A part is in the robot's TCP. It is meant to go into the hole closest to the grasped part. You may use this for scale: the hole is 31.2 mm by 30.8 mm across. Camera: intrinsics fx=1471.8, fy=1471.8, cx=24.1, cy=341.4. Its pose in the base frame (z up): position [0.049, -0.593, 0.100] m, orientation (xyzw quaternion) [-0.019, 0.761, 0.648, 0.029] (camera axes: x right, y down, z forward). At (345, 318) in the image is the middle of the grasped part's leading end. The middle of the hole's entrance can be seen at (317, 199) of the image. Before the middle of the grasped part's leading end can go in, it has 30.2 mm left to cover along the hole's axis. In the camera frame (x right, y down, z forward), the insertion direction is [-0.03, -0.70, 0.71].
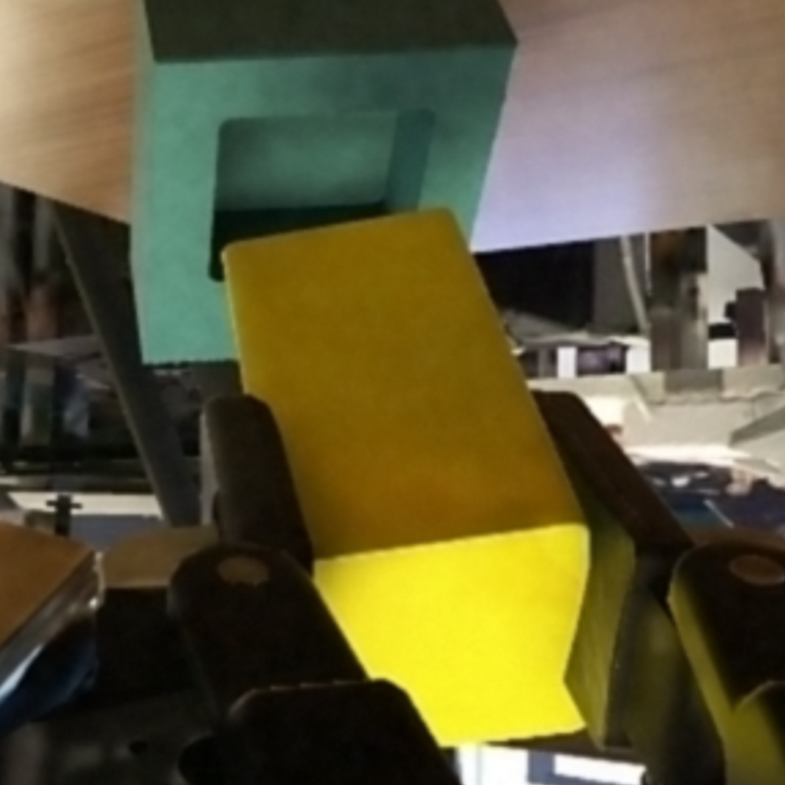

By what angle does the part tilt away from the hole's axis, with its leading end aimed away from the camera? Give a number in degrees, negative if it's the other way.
+10
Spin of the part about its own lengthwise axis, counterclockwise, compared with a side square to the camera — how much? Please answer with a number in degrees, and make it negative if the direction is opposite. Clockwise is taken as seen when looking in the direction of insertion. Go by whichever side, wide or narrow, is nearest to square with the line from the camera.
-8
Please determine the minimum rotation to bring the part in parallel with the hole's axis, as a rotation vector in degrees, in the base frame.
[-9, -2, -3]
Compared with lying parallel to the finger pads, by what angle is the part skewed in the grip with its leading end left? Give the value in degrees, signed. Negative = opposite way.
+1
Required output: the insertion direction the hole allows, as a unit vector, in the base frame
[0.09, 0.59, -0.80]
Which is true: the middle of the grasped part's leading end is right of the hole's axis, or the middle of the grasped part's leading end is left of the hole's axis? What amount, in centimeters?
0.04 cm left
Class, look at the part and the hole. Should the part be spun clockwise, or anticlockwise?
clockwise
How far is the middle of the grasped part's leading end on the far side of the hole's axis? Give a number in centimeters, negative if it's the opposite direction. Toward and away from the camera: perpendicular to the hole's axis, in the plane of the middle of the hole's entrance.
-0.49
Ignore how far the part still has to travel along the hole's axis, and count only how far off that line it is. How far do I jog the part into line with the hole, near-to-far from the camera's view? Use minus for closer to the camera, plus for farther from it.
+4.9 mm
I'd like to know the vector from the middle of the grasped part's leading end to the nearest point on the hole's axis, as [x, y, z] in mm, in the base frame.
[-2.2, 3.7, 2.5]
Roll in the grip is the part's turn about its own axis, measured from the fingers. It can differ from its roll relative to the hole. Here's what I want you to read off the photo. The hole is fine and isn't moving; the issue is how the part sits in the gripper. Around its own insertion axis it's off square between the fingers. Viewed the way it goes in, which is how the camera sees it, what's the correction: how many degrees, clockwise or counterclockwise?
11 degrees clockwise
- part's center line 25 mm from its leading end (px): (379, 437)
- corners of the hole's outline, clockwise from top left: (219, 118), (437, 108), (405, 273), (207, 282)
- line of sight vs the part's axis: 36°
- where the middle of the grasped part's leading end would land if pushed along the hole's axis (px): (307, 176)
